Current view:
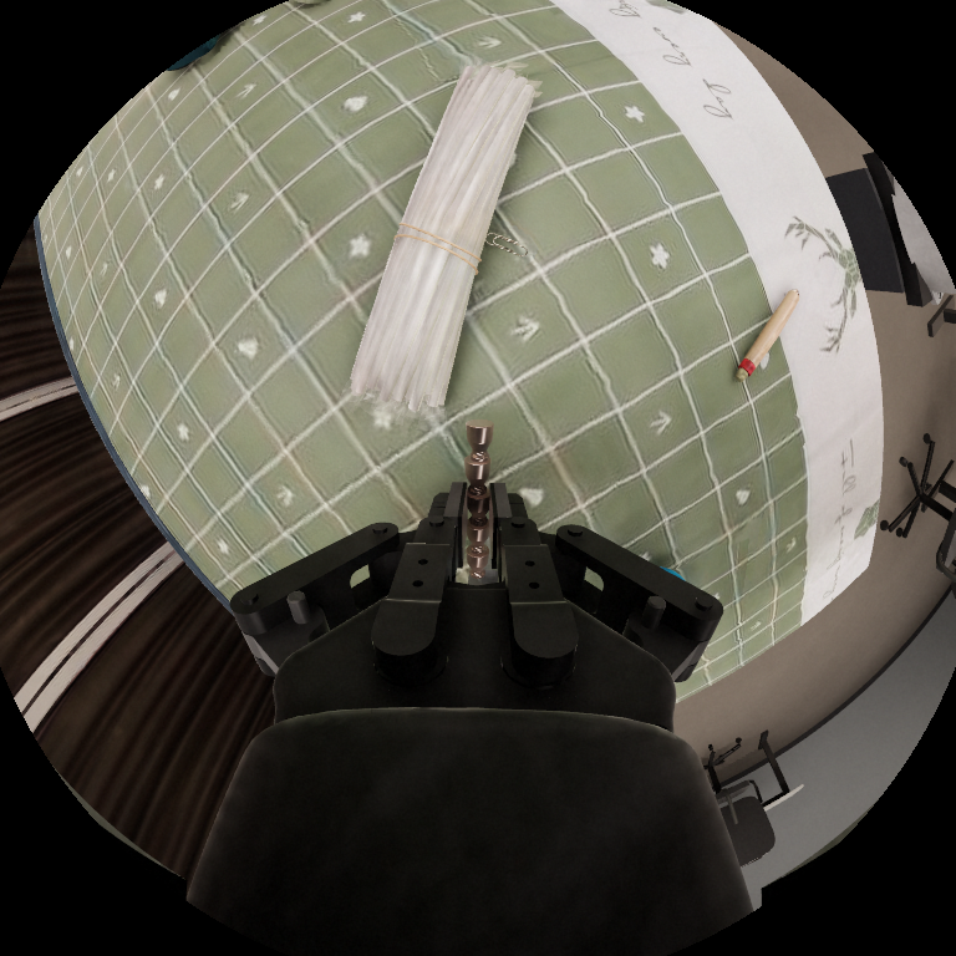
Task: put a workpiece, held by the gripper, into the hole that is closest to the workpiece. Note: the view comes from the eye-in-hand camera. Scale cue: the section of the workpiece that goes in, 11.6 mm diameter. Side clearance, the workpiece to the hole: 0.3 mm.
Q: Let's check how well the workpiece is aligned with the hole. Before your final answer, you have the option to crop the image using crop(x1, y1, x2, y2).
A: crop(440, 520, 570, 650)
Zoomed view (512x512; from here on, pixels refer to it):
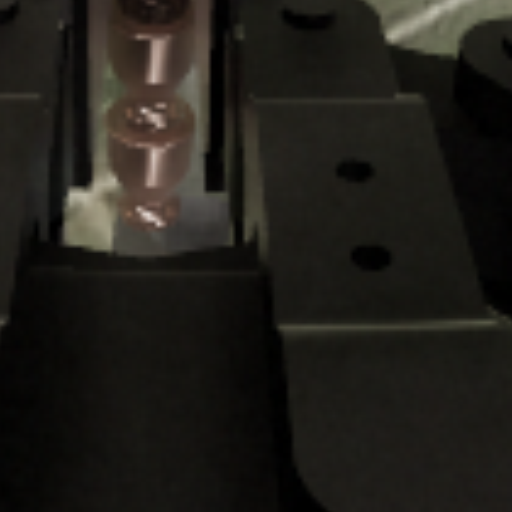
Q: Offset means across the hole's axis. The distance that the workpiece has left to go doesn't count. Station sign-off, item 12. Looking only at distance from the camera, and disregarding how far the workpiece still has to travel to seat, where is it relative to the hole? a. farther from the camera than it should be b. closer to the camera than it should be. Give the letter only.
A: b
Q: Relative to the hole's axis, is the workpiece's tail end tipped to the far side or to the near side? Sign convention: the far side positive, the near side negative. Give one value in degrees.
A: -3
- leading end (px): (149, 213)
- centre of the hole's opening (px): (194, 223)
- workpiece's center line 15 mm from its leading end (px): (150, 122)
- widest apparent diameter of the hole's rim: 92 px
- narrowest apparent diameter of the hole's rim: 58 px
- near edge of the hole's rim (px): (197, 253)
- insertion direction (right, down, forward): [0.07, 0.92, 0.39]
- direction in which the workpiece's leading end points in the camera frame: [-0.01, 0.90, 0.43]
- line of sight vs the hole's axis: 51°
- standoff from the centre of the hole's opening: 0.004 m
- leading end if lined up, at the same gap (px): (193, 202)
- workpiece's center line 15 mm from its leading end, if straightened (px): (140, 119)
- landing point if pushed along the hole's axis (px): (151, 235)
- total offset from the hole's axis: 0.006 m
